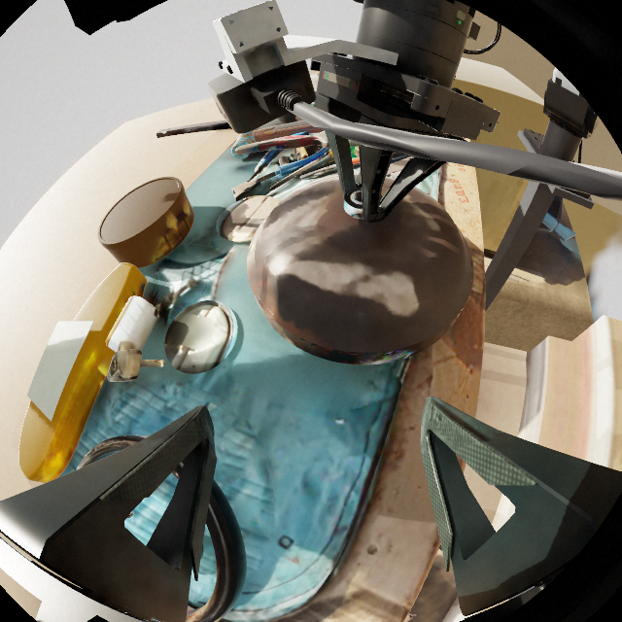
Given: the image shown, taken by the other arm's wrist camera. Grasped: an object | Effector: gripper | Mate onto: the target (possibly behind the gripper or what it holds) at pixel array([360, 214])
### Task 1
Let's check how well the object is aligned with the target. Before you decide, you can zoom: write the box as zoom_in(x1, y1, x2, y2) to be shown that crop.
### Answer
zoom_in(260, 100, 470, 310)
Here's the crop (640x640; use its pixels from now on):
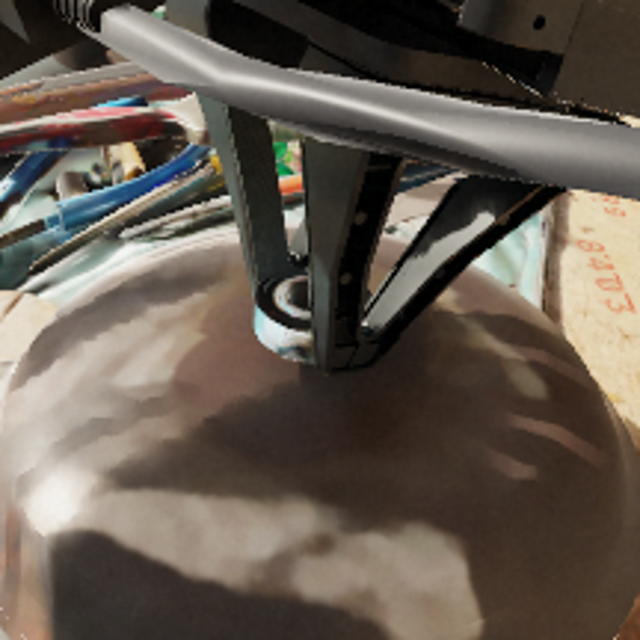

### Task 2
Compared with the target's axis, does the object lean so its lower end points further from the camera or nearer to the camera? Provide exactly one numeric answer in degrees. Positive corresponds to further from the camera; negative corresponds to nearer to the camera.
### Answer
-1

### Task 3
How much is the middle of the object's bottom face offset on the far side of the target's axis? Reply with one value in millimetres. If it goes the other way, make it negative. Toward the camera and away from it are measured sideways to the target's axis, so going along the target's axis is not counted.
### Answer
0.2

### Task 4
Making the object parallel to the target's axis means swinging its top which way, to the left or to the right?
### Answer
Left

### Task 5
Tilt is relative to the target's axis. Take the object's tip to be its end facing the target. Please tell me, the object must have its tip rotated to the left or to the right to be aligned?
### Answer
To the right.

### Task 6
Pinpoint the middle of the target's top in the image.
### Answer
[306, 348]

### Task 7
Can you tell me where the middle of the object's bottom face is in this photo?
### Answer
[312, 327]

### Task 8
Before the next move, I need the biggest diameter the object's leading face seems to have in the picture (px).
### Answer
118

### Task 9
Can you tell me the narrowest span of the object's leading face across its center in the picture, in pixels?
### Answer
70

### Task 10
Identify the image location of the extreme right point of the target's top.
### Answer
[464, 357]

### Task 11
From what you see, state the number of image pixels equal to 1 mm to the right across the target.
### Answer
4.2

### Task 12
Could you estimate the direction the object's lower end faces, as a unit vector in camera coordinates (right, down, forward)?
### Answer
[0.05, 0.53, 0.85]

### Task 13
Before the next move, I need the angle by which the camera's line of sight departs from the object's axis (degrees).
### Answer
53

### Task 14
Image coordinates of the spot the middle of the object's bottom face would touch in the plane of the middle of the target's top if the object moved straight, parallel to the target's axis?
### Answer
[311, 348]

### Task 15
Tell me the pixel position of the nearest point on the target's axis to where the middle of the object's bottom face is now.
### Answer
[306, 327]

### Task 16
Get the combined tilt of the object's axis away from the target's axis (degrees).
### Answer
4
